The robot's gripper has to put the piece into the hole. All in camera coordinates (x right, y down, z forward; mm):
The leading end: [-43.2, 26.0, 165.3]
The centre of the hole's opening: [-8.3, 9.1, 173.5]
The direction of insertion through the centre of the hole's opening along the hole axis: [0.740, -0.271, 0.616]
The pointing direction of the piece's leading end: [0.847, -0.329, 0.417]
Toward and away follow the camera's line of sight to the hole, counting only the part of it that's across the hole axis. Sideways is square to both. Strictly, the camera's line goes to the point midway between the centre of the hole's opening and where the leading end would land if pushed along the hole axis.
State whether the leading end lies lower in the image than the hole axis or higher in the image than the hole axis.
Lower

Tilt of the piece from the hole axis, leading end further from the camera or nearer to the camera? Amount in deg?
Nearer, 13°

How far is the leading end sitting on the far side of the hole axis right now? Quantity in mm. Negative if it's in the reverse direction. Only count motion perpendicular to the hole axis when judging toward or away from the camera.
17

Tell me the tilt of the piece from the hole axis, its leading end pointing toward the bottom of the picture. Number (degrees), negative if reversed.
0
